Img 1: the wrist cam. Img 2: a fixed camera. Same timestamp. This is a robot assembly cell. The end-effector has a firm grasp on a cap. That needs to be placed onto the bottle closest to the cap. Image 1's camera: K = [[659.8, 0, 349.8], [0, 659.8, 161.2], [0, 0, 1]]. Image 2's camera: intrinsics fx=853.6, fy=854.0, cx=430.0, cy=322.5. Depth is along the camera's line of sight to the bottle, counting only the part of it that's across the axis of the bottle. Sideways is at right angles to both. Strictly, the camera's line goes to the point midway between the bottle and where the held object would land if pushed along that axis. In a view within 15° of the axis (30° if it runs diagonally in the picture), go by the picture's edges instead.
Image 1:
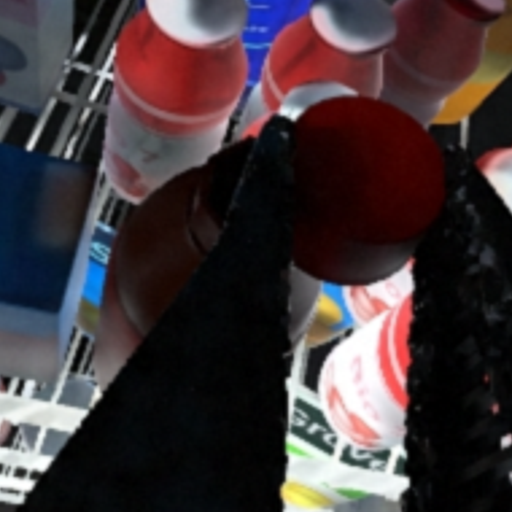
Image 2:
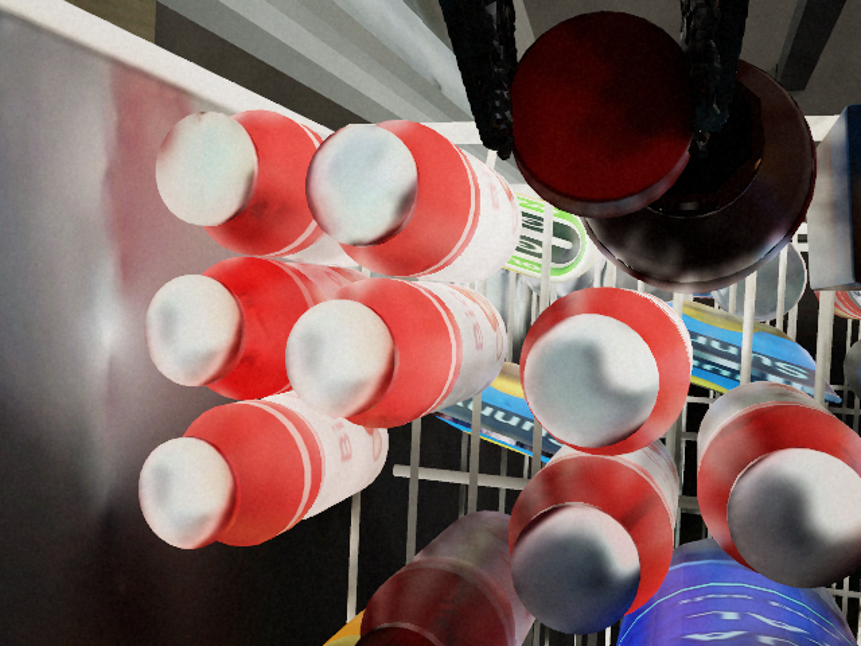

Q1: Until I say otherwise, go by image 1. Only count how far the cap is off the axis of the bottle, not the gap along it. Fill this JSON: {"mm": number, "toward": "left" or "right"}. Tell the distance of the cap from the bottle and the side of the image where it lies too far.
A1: {"mm": 13, "toward": "right"}
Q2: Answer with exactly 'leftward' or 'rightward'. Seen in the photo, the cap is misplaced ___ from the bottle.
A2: rightward
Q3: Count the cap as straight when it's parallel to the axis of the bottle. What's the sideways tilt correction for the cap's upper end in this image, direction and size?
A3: Right, 5°
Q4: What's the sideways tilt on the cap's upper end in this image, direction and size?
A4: Left, 5°
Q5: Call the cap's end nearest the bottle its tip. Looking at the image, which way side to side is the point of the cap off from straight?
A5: Right
